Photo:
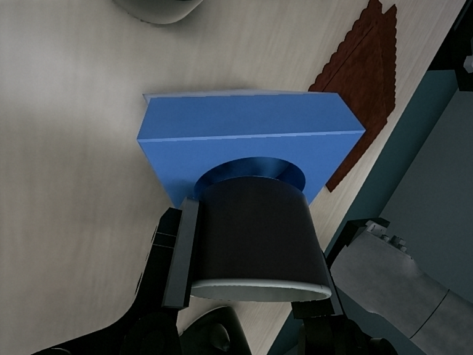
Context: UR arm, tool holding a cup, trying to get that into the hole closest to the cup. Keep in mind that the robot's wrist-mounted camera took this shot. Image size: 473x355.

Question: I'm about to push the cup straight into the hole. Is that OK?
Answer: Not yet. Tilt the cup's tail end 6.5° to the right and 2.7° away from the viewer, pivoting on its leading end. Then push it straight in.
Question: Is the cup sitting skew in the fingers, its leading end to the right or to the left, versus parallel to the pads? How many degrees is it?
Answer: Right, 0.5°
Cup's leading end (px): (250, 206)
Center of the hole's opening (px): (249, 194)
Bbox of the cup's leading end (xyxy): [198, 173, 303, 226]
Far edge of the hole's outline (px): (252, 216)
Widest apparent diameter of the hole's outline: 113 px
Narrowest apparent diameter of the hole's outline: 59 px
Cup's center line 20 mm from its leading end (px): (250, 244)
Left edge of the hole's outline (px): (195, 201)
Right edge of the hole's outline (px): (305, 186)
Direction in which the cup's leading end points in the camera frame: [0.03, -0.79, 0.61]
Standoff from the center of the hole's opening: 7.3 mm
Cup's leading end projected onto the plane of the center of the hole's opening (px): (248, 194)
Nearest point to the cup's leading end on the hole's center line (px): (251, 206)
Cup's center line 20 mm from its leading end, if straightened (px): (255, 244)
